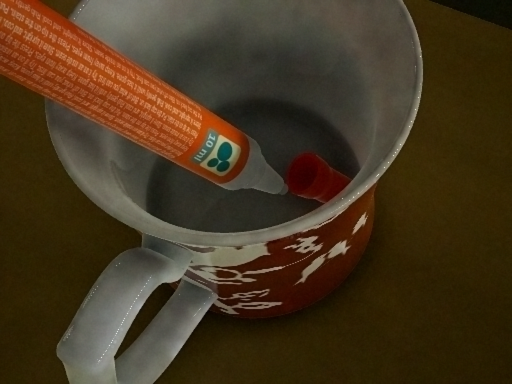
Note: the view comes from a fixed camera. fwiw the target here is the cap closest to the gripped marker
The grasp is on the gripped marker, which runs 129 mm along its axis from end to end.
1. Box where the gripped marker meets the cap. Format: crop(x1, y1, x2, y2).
crop(220, 110, 390, 280)
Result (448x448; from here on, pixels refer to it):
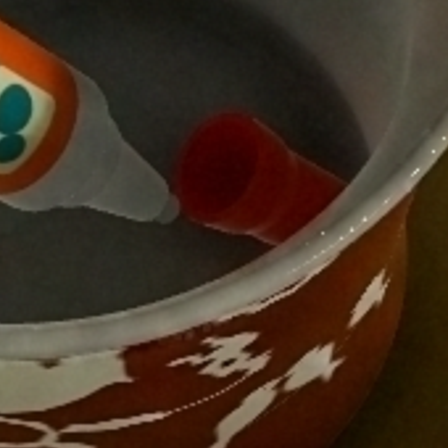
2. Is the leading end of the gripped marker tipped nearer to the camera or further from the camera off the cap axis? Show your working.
If it were straight, the gripped marker would be seen about 47° from end-on
It's seen about 39° from end-on
Its back end leans 47 - 39 = 8° nearer to the camera, so its leading end points further from the camera
Final answer: further
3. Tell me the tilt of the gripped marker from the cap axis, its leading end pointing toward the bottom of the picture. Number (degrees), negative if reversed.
4
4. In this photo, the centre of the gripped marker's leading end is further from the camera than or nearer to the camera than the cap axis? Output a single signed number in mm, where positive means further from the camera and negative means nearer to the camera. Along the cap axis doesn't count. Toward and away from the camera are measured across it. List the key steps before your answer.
Leading end at (170, 211), cap at (218, 167)
Gap along the axis ≈ 8.6 mm
Pushed straight in, it lands at (215, 230)
Its miss has a component of 24.3 px nearer to the camera
Scale that way ≈ 5.5 px/mm
Offset = 24.3 / 5.5 = 4.4 mm
Final answer: -4.4
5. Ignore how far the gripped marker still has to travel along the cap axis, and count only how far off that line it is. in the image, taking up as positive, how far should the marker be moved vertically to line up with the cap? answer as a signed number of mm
+7.6 mm
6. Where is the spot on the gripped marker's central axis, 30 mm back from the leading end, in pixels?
(19, 123)
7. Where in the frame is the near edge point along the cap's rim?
(251, 181)
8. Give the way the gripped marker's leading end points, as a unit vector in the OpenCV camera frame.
[0.58, 0.31, 0.75]
